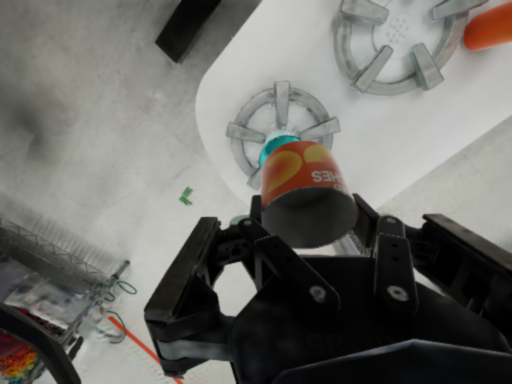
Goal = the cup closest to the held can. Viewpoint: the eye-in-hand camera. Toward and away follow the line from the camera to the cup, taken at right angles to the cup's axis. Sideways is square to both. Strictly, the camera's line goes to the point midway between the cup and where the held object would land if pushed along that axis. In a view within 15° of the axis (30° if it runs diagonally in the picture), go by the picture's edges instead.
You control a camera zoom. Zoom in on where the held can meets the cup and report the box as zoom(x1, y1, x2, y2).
zoom(240, 100, 370, 230)
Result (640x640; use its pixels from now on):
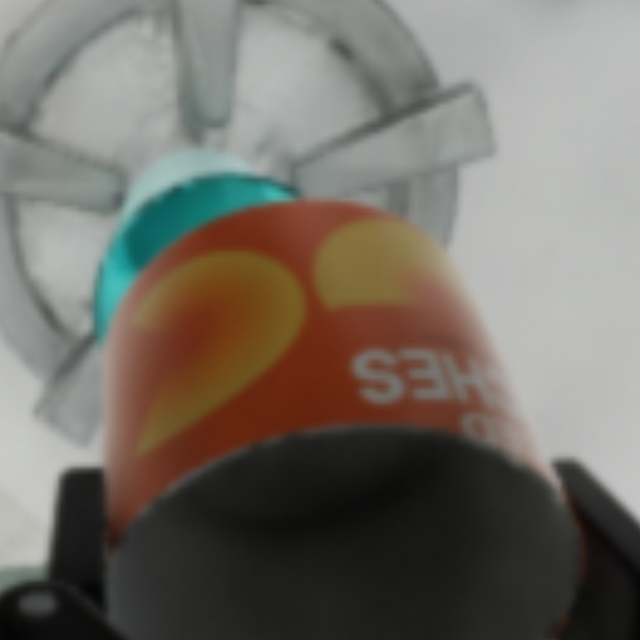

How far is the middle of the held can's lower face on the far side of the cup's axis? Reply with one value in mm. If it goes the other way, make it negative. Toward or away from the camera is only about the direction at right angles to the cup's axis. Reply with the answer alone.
10

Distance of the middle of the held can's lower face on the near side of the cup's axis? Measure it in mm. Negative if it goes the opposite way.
-10

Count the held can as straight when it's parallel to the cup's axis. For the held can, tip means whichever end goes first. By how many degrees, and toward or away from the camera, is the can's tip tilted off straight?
17 degrees, toward the camera.

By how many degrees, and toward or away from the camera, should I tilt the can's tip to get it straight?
17 degrees, away from the camera.
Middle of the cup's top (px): (223, 307)
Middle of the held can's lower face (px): (286, 361)
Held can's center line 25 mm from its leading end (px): (305, 456)
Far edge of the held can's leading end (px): (337, 483)
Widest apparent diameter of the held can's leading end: 379 px
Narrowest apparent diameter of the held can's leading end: 292 px
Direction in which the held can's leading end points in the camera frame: [0.02, -0.67, 0.74]
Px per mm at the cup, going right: 5.5
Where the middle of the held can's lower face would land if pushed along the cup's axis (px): (276, 339)
